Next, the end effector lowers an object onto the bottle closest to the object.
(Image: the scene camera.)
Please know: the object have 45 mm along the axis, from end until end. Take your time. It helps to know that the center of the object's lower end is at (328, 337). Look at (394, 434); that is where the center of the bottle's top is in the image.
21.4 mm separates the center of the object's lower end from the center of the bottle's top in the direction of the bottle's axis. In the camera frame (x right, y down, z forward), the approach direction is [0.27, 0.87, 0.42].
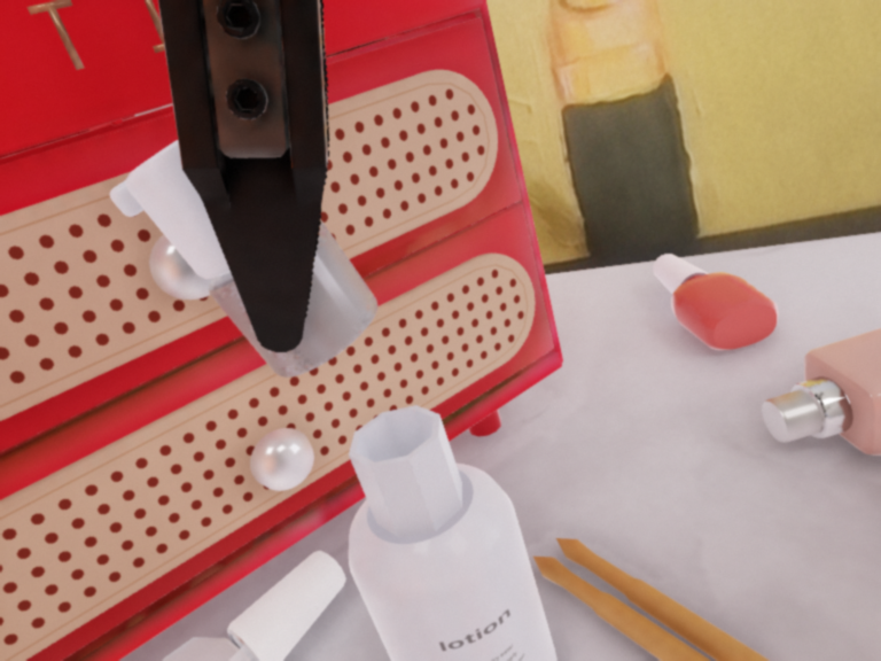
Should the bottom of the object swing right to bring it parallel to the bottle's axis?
No
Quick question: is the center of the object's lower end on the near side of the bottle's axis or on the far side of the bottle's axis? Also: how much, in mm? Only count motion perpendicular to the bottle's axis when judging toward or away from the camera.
9.2 mm to the far side
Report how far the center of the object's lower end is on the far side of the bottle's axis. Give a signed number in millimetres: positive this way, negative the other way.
+9.2
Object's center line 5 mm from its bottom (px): (313, 318)
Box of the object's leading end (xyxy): [277, 299, 380, 380]
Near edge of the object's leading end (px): (334, 359)
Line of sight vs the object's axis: 72 degrees
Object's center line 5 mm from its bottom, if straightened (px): (319, 316)
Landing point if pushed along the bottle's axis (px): (361, 422)
